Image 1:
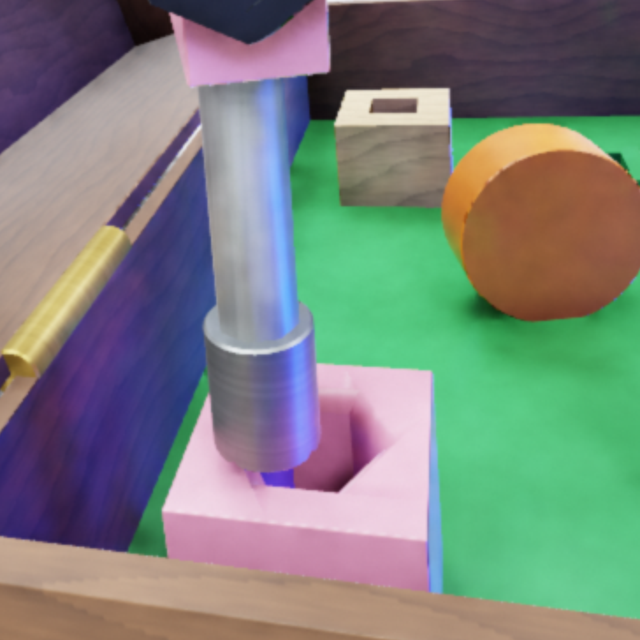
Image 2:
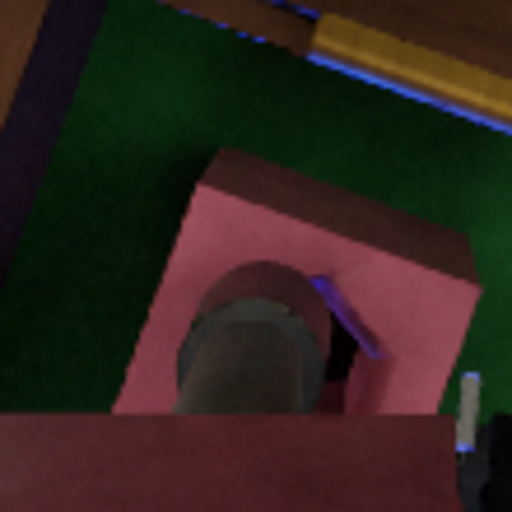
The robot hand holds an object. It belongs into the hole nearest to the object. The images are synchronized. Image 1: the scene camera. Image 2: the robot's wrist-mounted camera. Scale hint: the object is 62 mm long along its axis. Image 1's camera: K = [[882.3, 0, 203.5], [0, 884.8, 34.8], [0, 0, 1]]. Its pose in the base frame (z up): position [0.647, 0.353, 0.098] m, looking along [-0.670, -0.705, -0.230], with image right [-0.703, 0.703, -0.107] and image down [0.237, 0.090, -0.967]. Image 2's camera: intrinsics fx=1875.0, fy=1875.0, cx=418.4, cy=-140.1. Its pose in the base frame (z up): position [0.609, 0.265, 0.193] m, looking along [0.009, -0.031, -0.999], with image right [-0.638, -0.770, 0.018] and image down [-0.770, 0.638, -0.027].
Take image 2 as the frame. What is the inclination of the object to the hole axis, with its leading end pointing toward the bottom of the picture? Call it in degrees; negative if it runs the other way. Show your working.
Leading end at (263, 328)
30 mm back along its center line: (230, 436)
If it were straight, that would be at (235, 426)
The difference has a component of 10.1 px toward the bottom of the picture
At about 14.81 px/mm, that's 10.1 / 14.81 = 0.7 mm
Its back end leans asin(0.7 / 30) = 1° that way, so its leading end points toward the top of the picture
=> -1
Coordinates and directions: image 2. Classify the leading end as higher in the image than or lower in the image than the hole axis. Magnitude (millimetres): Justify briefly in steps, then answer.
Leading end at (263, 328), hole at (287, 379)
Gap along the axis ≈ 2.0 mm
Pushed straight in, it lands at (265, 322)
Its miss has a component of 56.8 px toward the top of the picture
Scale that way ≈ 11.83 px/mm
Offset = 56.8 / 11.83 = 4.8 mm
=> higher, 4.8 mm
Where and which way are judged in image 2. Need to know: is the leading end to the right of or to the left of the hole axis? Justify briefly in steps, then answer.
Leading end at (263, 328), hole at (287, 379)
Gap along the axis ≈ 2.0 mm
Pushed straight in, it lands at (265, 322)
Its miss has a component of 22.2 px to the left
Scale that way ≈ 11.77 px/mm
Offset = 22.2 / 11.77 = 1.9 mm
=> left
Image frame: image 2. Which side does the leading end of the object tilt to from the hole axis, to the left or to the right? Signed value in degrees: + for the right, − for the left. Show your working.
Leading end at (263, 328)
30 mm back along its center line: (230, 436)
If it were straight, that would be at (235, 426)
The difference has a component of 5.0 px to the left
At about 14.72 px/mm, that's 5.0 / 14.72 = 0.3 mm
Its back end leans asin(0.3 / 30) = 1° that way, so its leading end points to the right
=> 1
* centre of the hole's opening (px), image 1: (309, 433)
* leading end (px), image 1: (267, 436)
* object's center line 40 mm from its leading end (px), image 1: (239, 76)
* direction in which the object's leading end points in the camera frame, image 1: [0.08, 0.97, 0.24]
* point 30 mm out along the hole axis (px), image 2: (264, 488)
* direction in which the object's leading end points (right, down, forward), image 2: [-0.01, 0.00, 1.00]
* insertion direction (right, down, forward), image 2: [-0.02, 0.03, 1.00]
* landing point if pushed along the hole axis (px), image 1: (268, 452)
